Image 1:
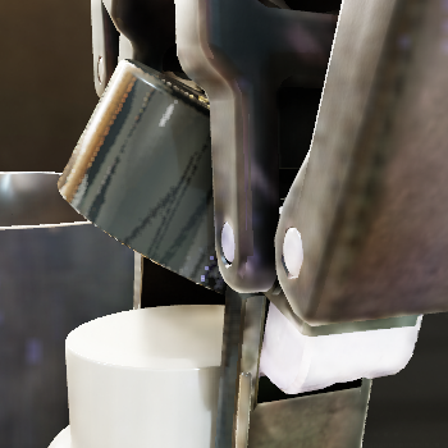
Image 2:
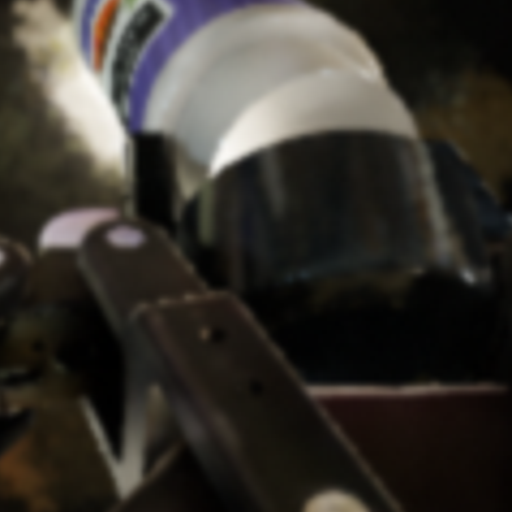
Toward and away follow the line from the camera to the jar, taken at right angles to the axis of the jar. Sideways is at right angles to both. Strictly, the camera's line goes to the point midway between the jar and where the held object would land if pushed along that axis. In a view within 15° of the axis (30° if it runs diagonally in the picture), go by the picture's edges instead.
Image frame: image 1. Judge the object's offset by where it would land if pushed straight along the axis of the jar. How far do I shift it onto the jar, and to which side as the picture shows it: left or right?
1.4 mm to the left

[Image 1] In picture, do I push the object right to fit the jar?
No

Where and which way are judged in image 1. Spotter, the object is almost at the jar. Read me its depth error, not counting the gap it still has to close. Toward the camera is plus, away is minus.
+4.9 mm

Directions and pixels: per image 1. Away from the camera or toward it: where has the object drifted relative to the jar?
Toward it

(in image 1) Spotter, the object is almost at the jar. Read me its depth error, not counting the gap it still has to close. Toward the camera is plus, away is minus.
+4.9 mm

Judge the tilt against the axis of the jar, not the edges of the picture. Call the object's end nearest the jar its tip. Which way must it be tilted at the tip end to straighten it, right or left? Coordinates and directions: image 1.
right
